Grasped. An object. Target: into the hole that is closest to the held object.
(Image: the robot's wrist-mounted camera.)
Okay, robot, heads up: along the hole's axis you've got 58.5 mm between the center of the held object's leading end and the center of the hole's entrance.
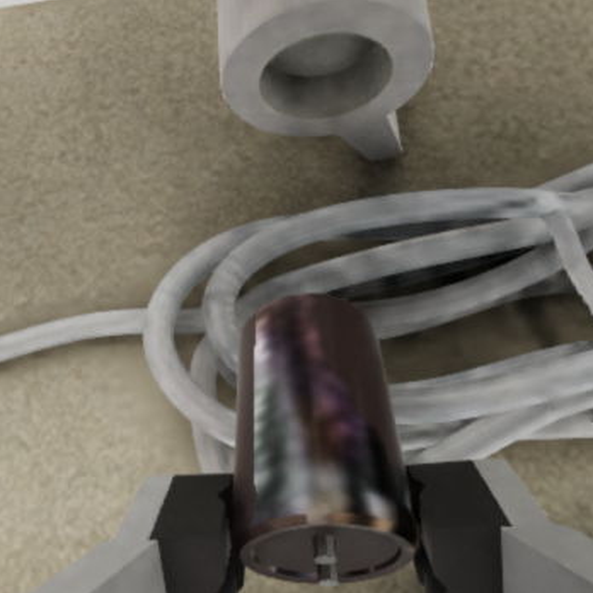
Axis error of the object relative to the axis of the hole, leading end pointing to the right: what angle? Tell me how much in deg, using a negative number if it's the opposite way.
-1

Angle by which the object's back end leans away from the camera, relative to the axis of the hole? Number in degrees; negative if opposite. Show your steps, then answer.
If it were straight, the object would be seen about 81° from end-on
It's seen about 51° from end-on
Its back end leans 81 - 51 = 30° nearer to the camera, so its leading end points further from the camera
Final answer: -30

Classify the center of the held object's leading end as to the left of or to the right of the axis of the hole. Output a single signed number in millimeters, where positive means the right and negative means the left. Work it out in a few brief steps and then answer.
Leading end at (306,336), hole at (324,81)
Gap along the axis ≈ 58.5 mm
Pushed straight in, it lands at (286,93)
Its miss has a component of 39.4 px to the left
Scale that way ≈ 4.28 px/mm
Offset = 39.4 / 4.28 = 9.2 mm
Final answer: -9.2

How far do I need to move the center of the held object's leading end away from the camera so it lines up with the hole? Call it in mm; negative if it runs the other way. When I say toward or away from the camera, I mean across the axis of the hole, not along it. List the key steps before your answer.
Leading end at (306,336), hole at (324,81)
Gap along the axis ≈ 58.5 mm
Pushed straight in, it lands at (286,93)
Its miss has a component of 6.7 px further from the camera
Scale that way ≈ 2.63 px/mm
Offset = 6.7 / 2.63 = 2.5 mm
Final answer: -2.5

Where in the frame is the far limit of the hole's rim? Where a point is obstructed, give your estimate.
(326,118)

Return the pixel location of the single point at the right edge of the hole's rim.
(392,71)

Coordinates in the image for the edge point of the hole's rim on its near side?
(323,33)

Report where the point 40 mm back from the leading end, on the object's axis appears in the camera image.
(325,551)

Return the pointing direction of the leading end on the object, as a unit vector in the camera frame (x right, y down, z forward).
[0.02, -0.67, 0.74]

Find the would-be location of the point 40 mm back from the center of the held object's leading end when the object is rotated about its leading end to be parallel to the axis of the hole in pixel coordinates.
(324,558)
